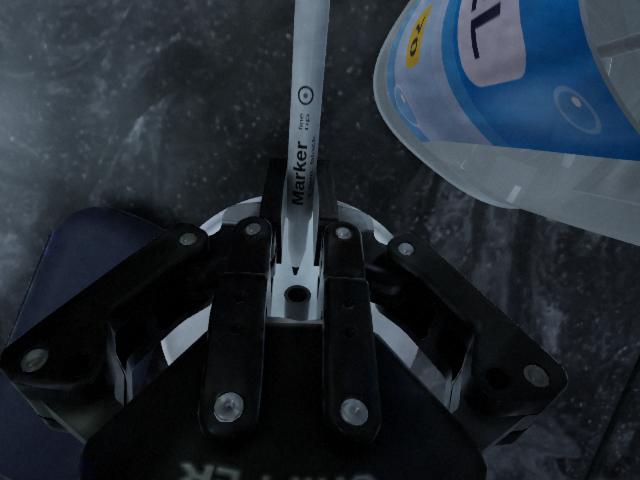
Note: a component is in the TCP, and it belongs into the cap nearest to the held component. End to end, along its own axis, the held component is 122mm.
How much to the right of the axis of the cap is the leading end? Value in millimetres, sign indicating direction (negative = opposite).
-2
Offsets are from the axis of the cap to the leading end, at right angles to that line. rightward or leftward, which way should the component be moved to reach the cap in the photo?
rightward
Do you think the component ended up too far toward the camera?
No
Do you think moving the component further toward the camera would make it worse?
No
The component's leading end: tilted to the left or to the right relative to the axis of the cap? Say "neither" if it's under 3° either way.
neither
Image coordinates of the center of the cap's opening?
[297, 294]
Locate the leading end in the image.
[295, 274]
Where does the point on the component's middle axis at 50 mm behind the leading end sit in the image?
[300, 184]
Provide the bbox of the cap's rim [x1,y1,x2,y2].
[287, 287, 307, 302]
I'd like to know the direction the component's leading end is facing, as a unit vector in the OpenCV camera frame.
[-0.08, 0.75, 0.65]
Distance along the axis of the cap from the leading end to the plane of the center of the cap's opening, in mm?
12 mm
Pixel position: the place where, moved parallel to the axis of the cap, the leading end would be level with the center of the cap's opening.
[294, 292]
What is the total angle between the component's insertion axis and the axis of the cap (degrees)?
1°
